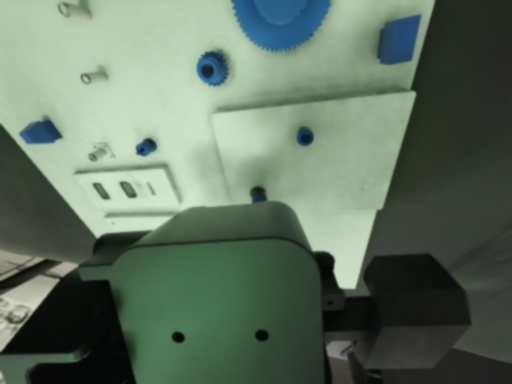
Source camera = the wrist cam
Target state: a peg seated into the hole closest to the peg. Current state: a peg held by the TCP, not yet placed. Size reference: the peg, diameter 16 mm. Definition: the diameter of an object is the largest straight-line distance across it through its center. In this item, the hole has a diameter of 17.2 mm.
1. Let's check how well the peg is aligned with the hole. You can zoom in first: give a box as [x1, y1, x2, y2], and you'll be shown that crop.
[190, 150, 290, 250]
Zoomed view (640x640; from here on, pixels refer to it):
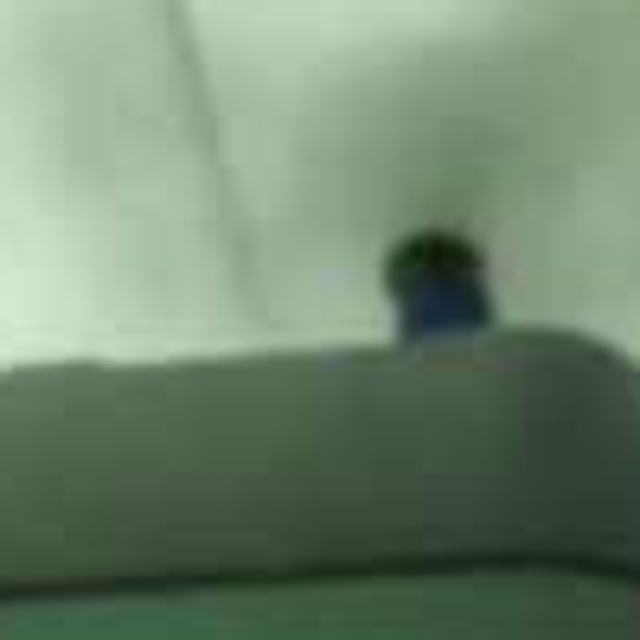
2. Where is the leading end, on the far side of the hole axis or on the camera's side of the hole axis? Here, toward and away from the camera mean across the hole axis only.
far side
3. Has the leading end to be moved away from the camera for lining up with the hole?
no
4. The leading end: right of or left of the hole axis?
right
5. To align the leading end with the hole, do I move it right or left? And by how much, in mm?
2.3 mm left
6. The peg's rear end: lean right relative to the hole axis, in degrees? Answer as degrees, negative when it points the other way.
6.6
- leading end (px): (445, 312)
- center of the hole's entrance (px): (437, 278)
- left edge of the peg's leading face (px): (395, 307)
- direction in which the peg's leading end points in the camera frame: [0.02, -0.64, 0.77]
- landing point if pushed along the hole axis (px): (447, 300)
